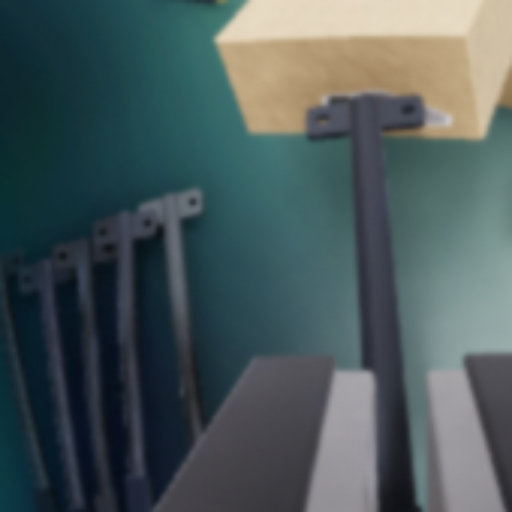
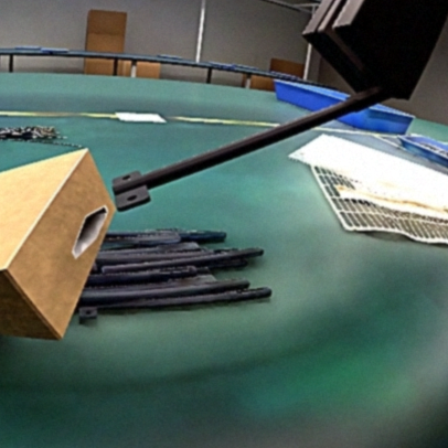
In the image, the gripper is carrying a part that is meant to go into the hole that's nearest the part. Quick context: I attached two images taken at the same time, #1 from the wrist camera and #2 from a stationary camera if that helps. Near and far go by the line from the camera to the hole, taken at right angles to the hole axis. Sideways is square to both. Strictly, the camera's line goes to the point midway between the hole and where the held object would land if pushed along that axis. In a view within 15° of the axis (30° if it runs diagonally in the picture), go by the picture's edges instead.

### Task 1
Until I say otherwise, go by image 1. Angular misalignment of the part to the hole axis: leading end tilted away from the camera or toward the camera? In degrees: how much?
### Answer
10° away
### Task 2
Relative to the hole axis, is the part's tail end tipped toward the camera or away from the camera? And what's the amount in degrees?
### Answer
10° toward
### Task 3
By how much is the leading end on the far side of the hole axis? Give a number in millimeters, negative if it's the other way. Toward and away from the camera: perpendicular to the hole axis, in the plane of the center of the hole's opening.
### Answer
-6.9
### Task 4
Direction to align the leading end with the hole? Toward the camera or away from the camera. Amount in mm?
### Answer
6.9 mm away
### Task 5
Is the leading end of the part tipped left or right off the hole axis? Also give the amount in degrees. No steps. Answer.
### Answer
19° left
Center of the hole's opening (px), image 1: (385, 107)
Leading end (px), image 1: (363, 101)
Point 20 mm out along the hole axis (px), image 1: (345, 183)
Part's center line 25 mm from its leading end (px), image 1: (371, 210)
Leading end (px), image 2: (113, 193)
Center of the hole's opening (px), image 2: (91, 227)
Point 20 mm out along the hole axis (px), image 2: (168, 214)
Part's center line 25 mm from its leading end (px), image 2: (215, 157)
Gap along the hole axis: 9.2 mm
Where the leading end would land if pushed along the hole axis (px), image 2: (79, 200)
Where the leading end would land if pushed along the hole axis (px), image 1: (382, 69)
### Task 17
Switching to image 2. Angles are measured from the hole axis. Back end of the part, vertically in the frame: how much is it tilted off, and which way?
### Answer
9°, up
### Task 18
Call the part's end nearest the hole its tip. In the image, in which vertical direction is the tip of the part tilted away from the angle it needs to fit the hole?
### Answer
Down
